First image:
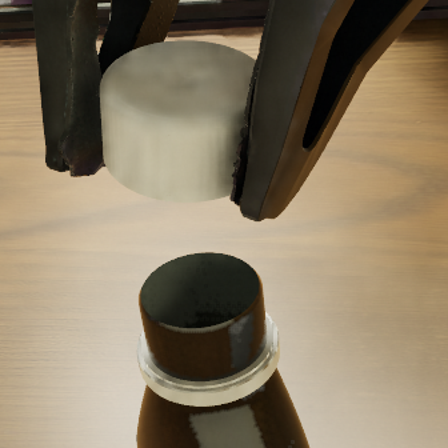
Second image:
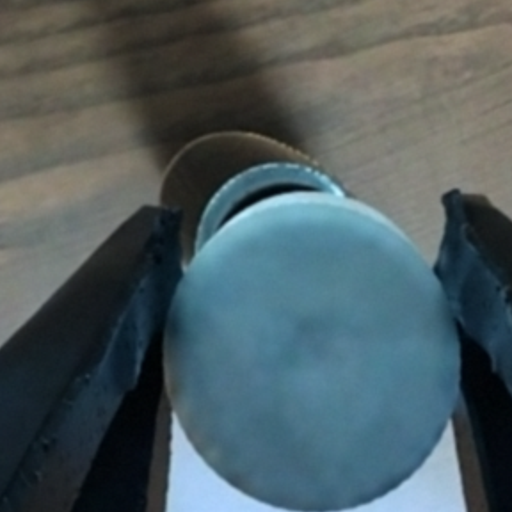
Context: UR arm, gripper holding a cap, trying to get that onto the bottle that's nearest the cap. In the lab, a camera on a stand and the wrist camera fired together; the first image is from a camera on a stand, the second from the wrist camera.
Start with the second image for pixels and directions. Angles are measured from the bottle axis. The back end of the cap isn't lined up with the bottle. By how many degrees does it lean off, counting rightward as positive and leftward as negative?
-7°
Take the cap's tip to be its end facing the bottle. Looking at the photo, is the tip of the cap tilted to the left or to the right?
To the right.
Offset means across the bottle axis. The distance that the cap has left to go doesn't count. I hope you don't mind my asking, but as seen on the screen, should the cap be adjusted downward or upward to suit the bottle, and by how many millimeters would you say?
Upward, 2.2 mm
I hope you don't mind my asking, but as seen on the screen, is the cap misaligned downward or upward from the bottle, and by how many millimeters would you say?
Downward, 2.2 mm
